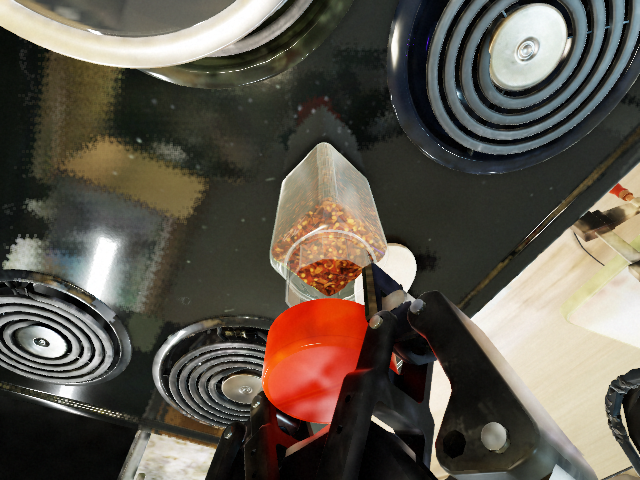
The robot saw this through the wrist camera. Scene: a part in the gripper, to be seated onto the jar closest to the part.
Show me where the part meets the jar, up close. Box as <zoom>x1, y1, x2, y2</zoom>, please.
<zoom>200, 210, 440, 450</zoom>
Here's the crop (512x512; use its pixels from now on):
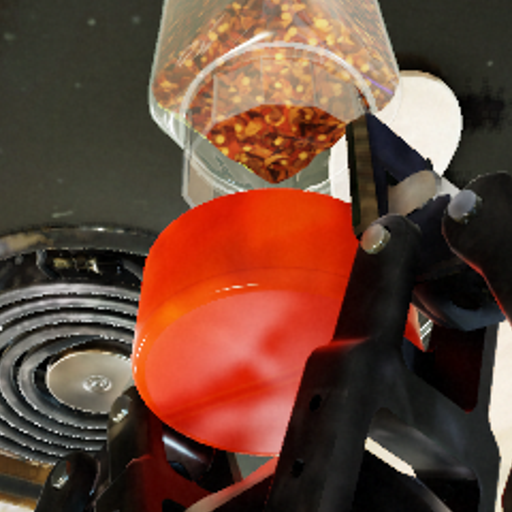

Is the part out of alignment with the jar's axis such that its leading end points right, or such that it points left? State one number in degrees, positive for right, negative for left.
1.2

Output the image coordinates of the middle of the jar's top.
(281, 180)

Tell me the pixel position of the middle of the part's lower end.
(276, 285)

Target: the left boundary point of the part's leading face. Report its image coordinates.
(143, 289)

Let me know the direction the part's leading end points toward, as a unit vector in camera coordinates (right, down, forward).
[0.01, -0.56, 0.83]

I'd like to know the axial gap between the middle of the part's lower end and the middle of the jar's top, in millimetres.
32.9

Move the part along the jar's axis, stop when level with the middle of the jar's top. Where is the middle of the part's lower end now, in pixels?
(271, 180)
